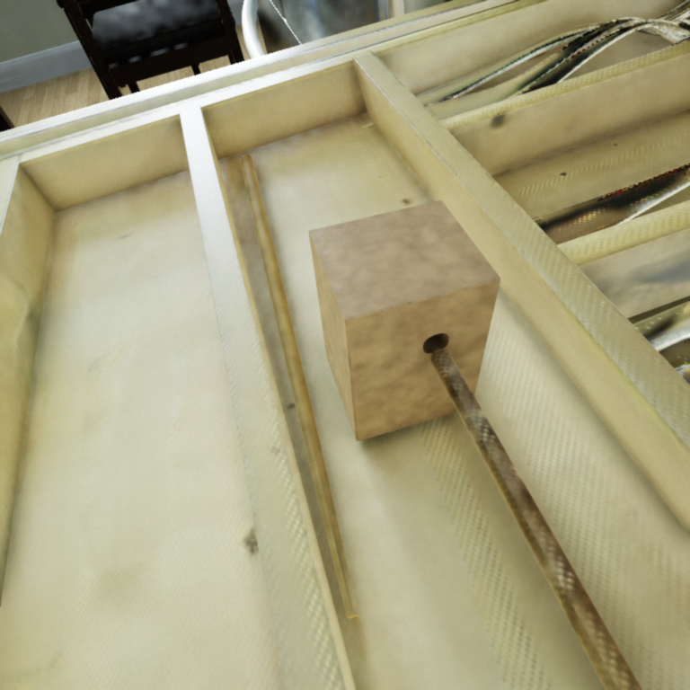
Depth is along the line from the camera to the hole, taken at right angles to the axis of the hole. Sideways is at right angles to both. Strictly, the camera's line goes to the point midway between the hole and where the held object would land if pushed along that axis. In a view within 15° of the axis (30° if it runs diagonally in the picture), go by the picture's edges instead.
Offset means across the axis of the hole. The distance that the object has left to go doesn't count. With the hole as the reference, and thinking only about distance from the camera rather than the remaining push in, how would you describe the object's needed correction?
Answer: Closer to the camera
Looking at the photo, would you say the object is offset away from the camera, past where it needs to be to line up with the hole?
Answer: Yes
